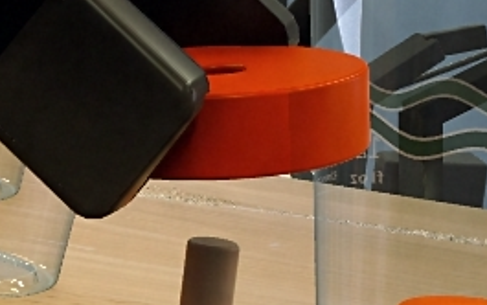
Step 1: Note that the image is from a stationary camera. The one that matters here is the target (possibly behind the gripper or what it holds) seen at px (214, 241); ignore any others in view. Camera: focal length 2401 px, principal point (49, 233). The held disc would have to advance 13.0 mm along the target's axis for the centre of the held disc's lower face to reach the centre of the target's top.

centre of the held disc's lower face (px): (220, 150)
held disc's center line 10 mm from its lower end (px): (217, 70)
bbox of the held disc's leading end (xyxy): [70, 121, 369, 182]
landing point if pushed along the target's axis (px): (207, 252)
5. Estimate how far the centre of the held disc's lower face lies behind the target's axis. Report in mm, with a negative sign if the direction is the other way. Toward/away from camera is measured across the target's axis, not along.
-8
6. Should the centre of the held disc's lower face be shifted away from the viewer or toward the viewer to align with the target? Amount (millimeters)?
away, 8 mm
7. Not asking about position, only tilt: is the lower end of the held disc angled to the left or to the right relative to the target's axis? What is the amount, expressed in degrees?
right, 9°
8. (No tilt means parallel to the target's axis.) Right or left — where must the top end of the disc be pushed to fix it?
It must be pushed to the right.
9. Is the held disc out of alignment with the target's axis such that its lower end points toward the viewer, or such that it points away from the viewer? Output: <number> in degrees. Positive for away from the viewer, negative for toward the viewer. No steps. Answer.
2
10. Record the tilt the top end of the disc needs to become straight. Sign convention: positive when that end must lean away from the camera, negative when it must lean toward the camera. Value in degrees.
2°
